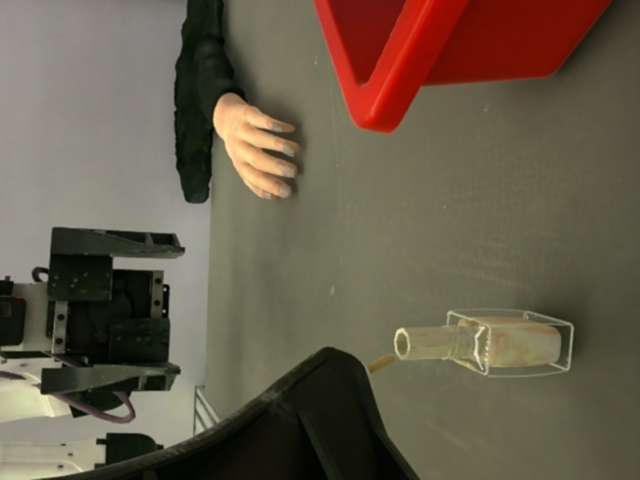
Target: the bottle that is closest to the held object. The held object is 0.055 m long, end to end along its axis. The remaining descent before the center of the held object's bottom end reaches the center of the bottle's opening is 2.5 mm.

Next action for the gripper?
Tilt the held object's rear end 13 degrees toward the top of the picture and 32 degrees further from the camera, pivoting on its leading end. Move the held object 4.3 mm toward the top of the picture and 2.5 mm nearer to the camera. Then guide it straight in.
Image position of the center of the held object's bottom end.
(392, 357)
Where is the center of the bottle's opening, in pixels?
(401, 343)
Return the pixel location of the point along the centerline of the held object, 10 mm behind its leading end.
(378, 364)
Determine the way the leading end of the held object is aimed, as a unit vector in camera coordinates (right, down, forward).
[0.58, -0.09, 0.81]
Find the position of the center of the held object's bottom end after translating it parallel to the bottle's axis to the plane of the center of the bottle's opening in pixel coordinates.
(399, 356)
